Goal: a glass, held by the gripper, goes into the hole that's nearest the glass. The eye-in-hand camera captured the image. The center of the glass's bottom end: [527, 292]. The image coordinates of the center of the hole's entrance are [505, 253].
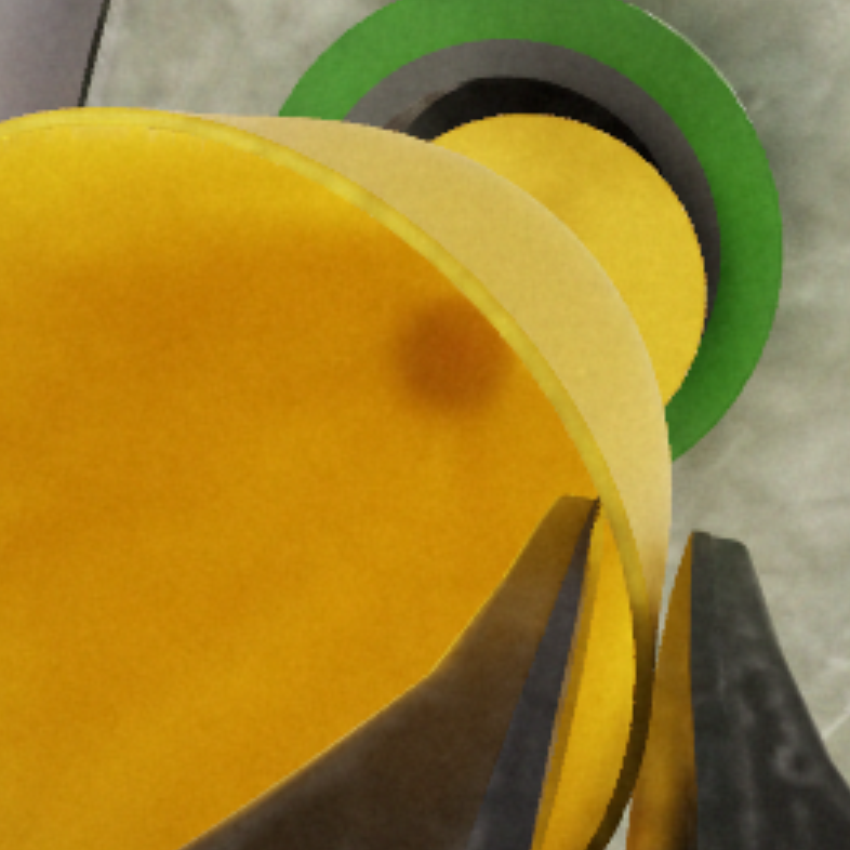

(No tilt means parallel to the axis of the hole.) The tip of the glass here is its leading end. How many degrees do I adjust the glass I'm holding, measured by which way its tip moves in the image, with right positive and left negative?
-2°
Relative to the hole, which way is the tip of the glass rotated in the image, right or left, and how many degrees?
Right, 2 degrees
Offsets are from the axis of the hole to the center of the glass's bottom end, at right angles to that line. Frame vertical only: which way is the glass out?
Toward the bottom
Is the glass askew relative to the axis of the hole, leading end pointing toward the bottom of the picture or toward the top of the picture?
down
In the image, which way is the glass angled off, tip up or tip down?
Tip down
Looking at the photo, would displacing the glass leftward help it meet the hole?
Yes
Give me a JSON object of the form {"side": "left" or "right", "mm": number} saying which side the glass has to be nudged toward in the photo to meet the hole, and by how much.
{"side": "left", "mm": 6.7}
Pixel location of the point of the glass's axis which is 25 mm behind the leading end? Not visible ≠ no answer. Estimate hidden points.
[501, 313]
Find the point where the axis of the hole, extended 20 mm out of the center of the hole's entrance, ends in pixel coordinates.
[488, 271]
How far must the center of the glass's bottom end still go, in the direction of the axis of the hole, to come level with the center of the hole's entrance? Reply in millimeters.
Unclear when looking along the axis: about 0 to 21 mm. A side view would help.
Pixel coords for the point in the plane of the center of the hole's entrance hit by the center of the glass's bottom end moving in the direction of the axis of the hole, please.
[535, 280]
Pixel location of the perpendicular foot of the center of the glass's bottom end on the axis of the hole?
[496, 263]
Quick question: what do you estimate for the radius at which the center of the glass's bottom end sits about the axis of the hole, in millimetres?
9.0
